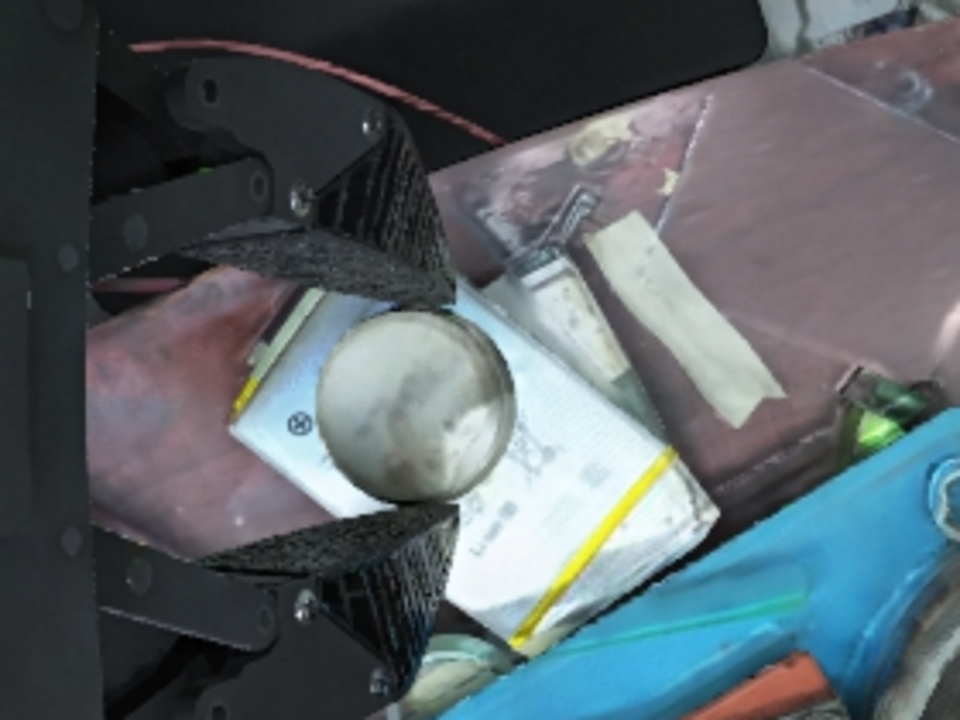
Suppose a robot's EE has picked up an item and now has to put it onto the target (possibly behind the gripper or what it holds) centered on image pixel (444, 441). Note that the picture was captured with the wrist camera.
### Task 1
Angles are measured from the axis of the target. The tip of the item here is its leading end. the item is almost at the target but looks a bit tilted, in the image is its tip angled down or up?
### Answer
its tip is angled down.
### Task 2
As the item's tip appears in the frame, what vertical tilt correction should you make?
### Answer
Tip tilted up
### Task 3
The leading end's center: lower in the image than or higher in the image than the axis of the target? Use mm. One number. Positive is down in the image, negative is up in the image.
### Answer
-14.7
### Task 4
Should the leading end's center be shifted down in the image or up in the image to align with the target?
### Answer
Down
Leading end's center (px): (420, 406)
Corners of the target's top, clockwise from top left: (384, 211), (675, 453), (509, 645), (224, 430)
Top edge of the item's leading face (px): (415, 308)
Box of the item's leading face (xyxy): [326, 308, 517, 504]
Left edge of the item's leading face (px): (326, 413)
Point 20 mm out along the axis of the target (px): (435, 465)
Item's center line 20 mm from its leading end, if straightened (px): (407, 429)
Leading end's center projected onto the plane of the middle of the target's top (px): (433, 382)
